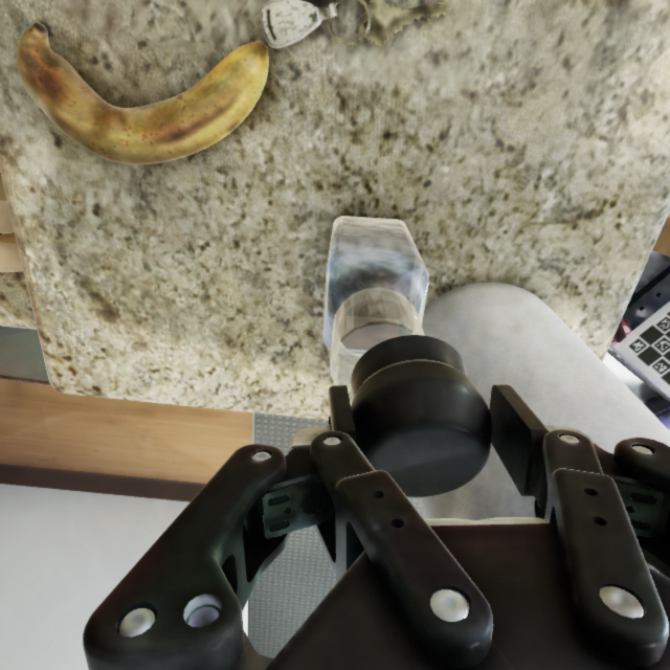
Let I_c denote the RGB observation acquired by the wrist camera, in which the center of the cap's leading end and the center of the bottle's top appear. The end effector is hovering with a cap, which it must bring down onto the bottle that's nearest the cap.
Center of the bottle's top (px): x=380, y=368
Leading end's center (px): x=407, y=379
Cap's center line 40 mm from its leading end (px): x=424, y=459
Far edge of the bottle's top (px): x=388, y=408
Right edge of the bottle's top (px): x=431, y=361
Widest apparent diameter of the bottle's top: 100 px
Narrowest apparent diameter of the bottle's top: 84 px
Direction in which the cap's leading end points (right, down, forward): [-0.02, -0.62, 0.79]
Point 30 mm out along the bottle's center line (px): x=385, y=411
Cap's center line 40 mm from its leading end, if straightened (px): x=421, y=443
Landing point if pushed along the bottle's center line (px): x=405, y=371

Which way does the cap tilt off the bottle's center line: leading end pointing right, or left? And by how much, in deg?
Left, 1 degree

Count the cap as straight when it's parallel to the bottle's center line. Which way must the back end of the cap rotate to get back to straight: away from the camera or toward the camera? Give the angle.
Toward the camera, 11°

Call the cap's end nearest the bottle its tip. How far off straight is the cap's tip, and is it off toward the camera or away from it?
11°, toward the camera

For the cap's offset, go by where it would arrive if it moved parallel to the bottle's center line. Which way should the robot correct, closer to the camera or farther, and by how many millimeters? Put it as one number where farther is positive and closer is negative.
-3.1 mm

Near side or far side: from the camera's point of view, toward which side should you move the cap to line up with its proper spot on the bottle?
Near side
